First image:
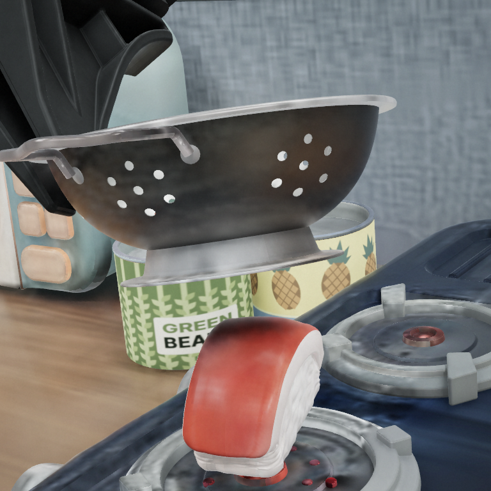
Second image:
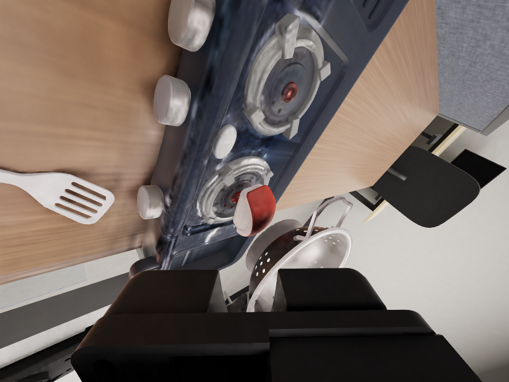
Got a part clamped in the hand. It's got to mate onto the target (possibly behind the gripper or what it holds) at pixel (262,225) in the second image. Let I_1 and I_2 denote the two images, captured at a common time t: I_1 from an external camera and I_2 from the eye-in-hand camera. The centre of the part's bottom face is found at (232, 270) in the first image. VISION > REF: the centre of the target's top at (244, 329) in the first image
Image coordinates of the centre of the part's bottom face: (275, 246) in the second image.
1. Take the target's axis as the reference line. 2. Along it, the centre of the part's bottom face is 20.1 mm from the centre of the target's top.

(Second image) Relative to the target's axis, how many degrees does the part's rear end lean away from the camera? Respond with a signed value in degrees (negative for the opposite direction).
-16

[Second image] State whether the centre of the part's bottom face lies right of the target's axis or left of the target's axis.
Left

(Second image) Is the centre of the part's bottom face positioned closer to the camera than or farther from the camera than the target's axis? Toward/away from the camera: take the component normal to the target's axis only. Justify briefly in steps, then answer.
The second image: leading end at (275, 246), target at (262, 225)
The first image: leading end at (232, 270), target at (244, 329)
Let g be the gap along the axis, d the offset away from the second image's camera, and s the offset to the right in the second image
s ≈ -3.1 mm
In the second image it looks 21.1 mm out along the axis: 0.94 g + 0.35 d = 21.1
In the first image it looks 16.0 mm out along the axis: 0.93 g - 0.37 d + 0.08 s = 16.0
Solving: g = 20.0 mm, d = 6.5 mm
Final answer: Farther
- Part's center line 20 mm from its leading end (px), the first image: (221, 196)
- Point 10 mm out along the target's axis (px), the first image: (241, 296)
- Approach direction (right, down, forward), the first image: [0.09, 0.95, 0.31]
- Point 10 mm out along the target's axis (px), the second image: (269, 234)
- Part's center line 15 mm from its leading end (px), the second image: (286, 259)
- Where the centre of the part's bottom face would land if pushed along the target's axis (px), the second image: (261, 230)
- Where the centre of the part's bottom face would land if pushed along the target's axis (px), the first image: (239, 339)

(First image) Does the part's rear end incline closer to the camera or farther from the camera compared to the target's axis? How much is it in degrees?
16° farther
